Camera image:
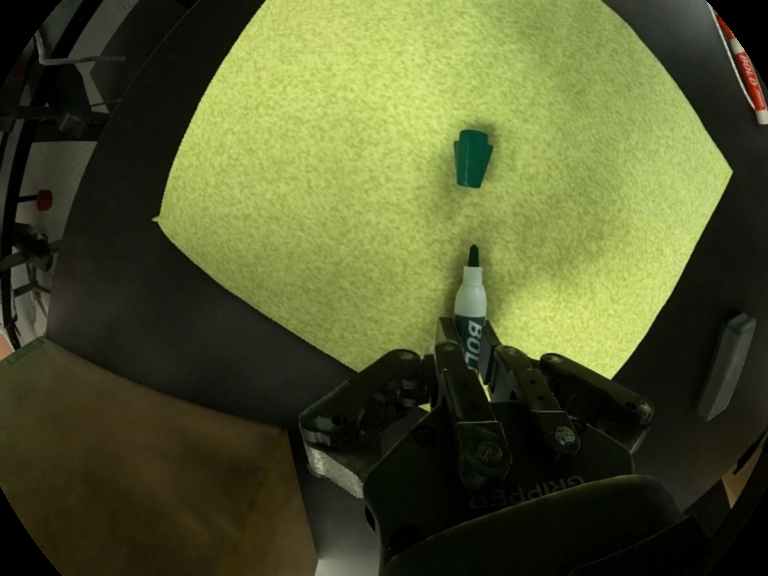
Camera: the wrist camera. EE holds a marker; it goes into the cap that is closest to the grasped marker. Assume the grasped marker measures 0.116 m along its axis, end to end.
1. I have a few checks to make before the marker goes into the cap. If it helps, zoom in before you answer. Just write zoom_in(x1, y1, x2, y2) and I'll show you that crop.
zoom_in(390, 170, 570, 350)
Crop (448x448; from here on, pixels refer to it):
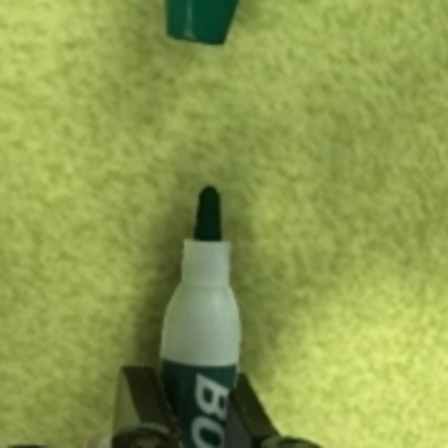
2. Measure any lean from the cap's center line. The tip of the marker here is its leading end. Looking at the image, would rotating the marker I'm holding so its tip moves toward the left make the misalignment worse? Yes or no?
Yes
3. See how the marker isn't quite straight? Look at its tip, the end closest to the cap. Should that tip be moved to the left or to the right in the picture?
Right
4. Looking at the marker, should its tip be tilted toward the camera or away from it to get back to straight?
toward
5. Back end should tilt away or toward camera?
away
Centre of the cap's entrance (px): [195, 41]
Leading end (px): [209, 185]
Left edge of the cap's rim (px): [168, 37]
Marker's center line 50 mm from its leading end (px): [194, 413]
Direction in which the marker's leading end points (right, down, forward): [0.03, -0.99, -0.11]
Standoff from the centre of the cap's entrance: 29.9 mm
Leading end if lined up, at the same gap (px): [174, 182]
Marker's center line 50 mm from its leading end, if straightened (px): [169, 395]
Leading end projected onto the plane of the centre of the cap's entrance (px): [230, 47]
